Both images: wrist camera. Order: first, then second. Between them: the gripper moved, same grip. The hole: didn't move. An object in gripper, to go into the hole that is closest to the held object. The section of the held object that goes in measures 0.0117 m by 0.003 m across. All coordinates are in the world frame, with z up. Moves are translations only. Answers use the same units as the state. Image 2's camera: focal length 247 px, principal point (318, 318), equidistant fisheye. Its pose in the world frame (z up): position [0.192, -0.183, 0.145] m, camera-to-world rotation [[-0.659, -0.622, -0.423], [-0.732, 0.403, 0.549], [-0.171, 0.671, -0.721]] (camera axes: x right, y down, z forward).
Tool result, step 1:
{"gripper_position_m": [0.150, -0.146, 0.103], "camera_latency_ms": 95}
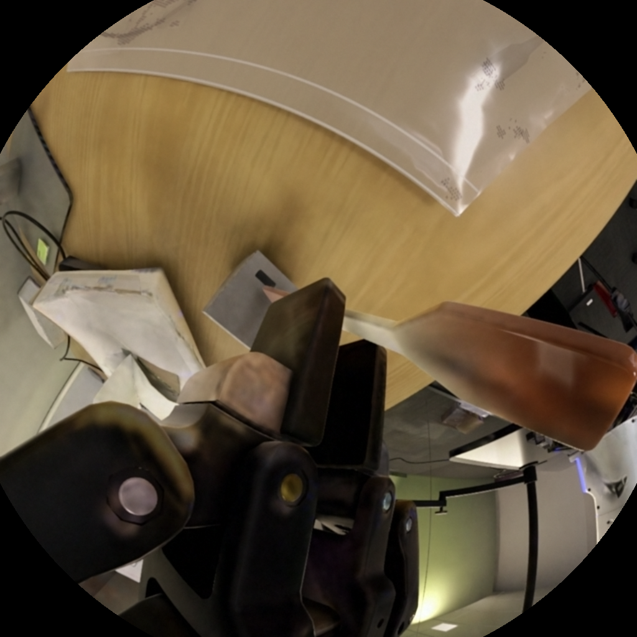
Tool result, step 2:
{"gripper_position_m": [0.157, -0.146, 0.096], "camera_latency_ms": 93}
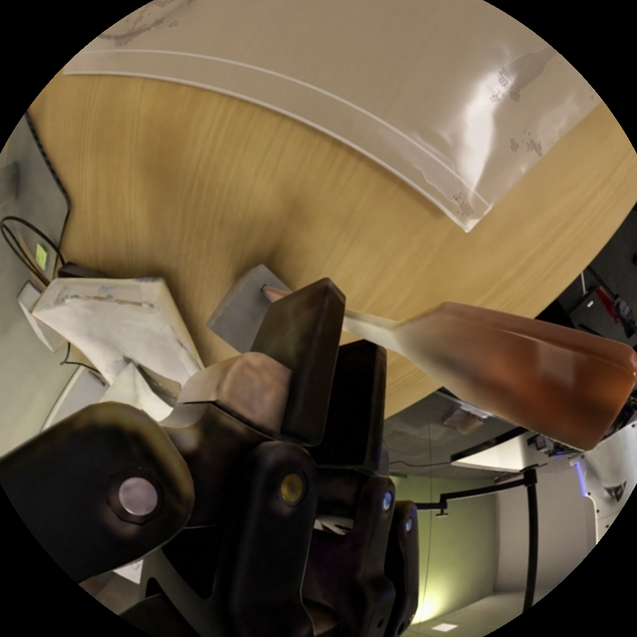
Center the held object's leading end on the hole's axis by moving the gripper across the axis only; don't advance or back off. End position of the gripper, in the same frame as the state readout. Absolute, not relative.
[0.155, -0.147, 0.095]
